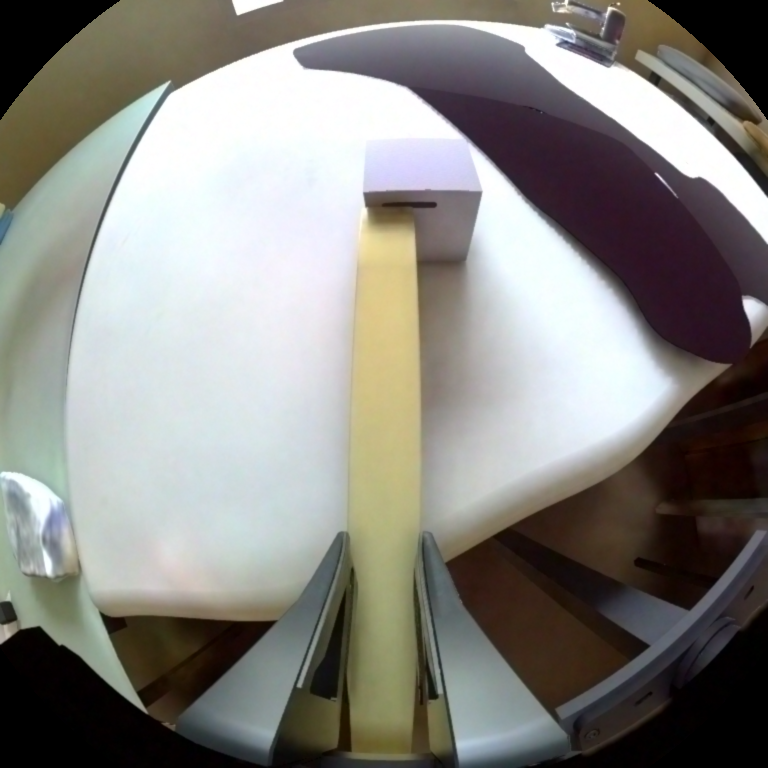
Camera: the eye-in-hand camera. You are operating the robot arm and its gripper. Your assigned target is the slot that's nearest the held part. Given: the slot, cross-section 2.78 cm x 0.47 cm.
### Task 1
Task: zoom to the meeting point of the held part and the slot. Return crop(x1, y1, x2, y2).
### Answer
crop(270, 150, 480, 360)
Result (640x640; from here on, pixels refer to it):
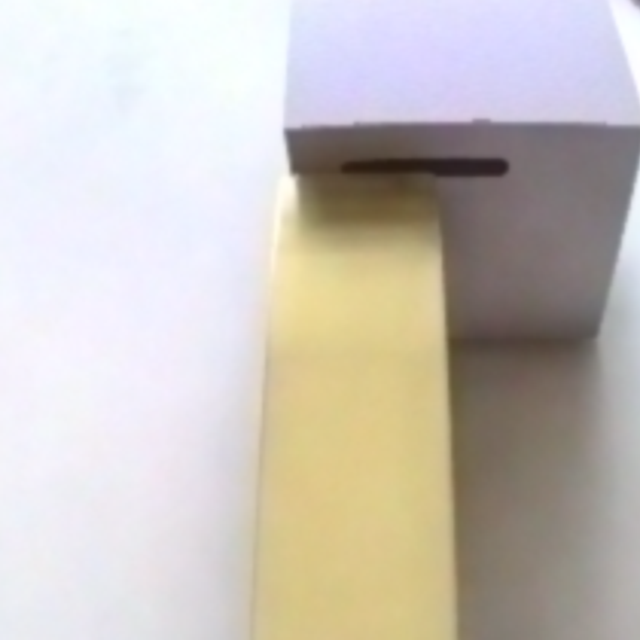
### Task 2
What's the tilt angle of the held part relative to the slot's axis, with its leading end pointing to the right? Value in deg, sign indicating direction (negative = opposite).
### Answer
1
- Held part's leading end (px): [357, 179]
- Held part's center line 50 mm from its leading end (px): [355, 426]
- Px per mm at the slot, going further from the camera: 4.3
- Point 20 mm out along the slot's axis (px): [431, 253]
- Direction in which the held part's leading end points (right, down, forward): [0.01, -0.96, 0.27]
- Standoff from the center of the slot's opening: 0.6 mm
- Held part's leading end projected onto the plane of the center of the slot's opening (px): [357, 177]
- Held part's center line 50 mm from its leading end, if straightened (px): [360, 426]
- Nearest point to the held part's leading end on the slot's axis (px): [425, 170]
